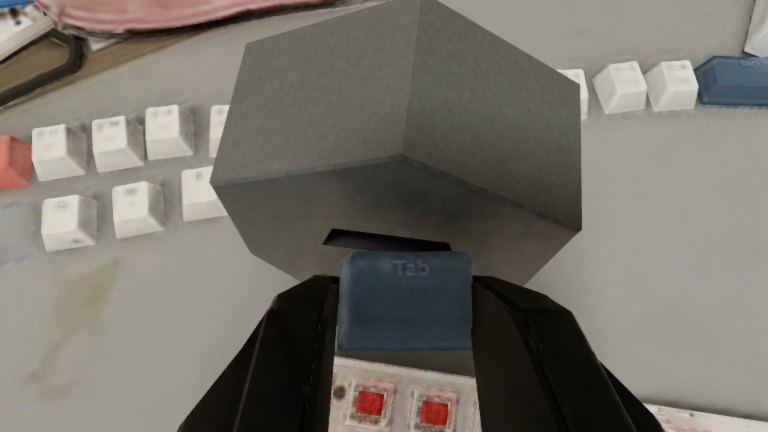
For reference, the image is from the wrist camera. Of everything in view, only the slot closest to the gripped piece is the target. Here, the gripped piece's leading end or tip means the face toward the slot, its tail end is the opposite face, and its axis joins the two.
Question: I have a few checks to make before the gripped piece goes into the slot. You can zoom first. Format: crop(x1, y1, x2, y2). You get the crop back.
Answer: crop(220, 52, 600, 432)
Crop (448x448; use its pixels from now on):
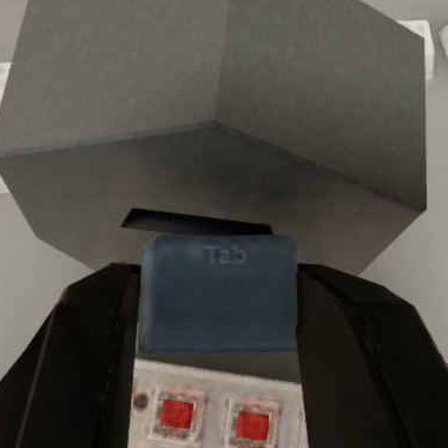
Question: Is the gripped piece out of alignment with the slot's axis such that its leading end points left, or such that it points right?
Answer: left
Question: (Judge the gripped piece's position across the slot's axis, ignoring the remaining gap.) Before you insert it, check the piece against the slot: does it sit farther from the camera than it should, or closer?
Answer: Closer
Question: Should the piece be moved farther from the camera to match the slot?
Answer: Yes
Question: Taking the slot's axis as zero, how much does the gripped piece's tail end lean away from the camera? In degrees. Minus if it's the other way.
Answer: 4
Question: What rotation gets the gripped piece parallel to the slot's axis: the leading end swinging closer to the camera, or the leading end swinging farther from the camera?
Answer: farther
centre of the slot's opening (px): (199, 227)
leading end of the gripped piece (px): (222, 237)
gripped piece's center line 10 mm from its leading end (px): (224, 297)
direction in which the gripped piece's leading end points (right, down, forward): [-0.01, -0.95, 0.32]
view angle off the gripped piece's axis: 75 degrees
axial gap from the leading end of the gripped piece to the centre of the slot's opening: 4.4 mm
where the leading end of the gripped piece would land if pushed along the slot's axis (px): (225, 212)
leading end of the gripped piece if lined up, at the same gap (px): (196, 250)
